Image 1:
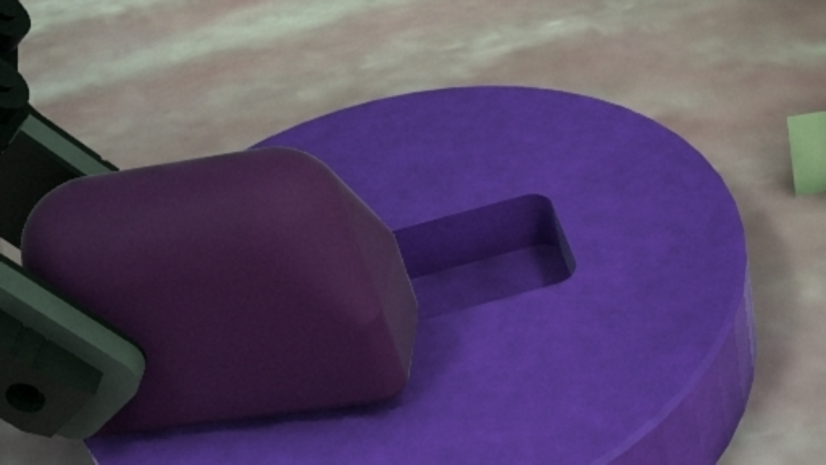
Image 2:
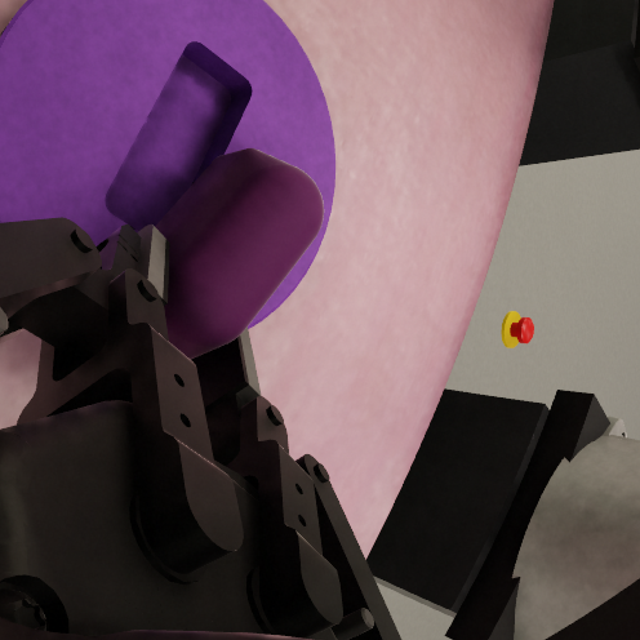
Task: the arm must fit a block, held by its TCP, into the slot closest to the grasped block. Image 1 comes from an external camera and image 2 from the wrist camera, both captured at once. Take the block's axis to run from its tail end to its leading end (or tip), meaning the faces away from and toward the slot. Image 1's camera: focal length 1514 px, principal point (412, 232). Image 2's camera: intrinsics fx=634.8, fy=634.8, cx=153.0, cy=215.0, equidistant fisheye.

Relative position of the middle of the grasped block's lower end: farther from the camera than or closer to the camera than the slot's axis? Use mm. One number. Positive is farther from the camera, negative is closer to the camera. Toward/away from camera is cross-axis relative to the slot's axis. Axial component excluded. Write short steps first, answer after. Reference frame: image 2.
Image 2: leading end at (189, 252), slot at (184, 140)
Image 1: leading end at (243, 369), slot at (397, 276)
Let g be the gap along the axis, d the offset away from image 2's camera, and s the offset downward in image 2
s ≈ 34.2 mm
In image 2 it looks -9.5 mm out along the axis: 0.52 g + 0.84 d - 0.14 s = -9.5
In image 1 it looks -8.1 mm out along the axis: 0.79 g - 0.48 d - 0.38 s = -8.1
Solving: g = 2.0 mm, d = -6.9 mm
=> -6.9
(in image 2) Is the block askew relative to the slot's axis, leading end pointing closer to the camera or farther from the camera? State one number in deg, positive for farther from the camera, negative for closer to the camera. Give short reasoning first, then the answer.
If it were straight, the block would be seen about 30° from end-on
It's seen about 27° from end-on
Its tail end leans 30 - 27 = 3° closer to the camera, so its leading end points farther from the camera
=> 3
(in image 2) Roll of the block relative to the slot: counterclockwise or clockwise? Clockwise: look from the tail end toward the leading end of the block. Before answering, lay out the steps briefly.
Across its leading end, its midline runs from (121, 332) to (249, 180)
Matched to the slot, that would run from (141, 347) to (232, 164)
So it's rolled about 14° clockwise
=> clockwise
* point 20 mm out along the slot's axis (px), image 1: (372, 193)
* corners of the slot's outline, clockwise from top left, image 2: (191, 35), (256, 86), (176, 254), (99, 206)
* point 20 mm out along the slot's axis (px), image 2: (219, 129)
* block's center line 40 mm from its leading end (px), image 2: (262, 252)
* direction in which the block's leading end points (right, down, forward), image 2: [-0.41, 0.05, 0.91]
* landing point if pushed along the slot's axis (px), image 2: (185, 253)
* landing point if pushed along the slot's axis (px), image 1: (246, 377)
